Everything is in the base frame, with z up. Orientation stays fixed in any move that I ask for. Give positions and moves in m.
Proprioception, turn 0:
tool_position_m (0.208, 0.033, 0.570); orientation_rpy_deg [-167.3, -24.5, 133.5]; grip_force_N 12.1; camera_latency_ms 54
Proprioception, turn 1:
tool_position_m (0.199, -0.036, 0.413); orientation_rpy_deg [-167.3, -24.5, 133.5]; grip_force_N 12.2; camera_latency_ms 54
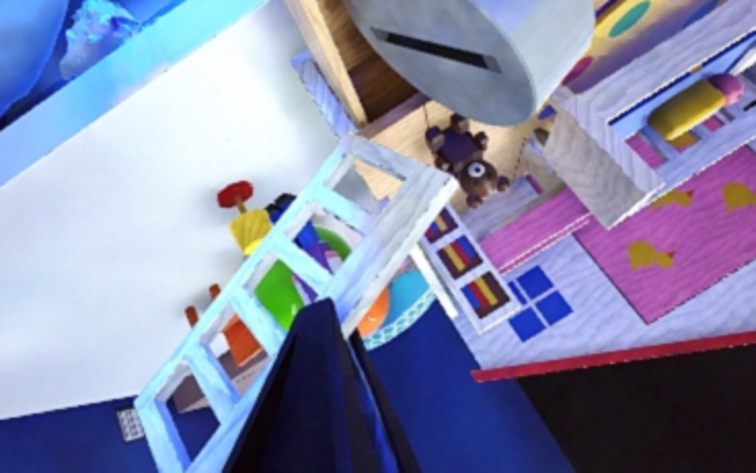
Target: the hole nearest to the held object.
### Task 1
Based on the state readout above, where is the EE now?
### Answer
(0.199, -0.036, 0.413)
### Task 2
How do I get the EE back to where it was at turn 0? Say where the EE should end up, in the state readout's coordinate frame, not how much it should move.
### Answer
(0.208, 0.033, 0.570)
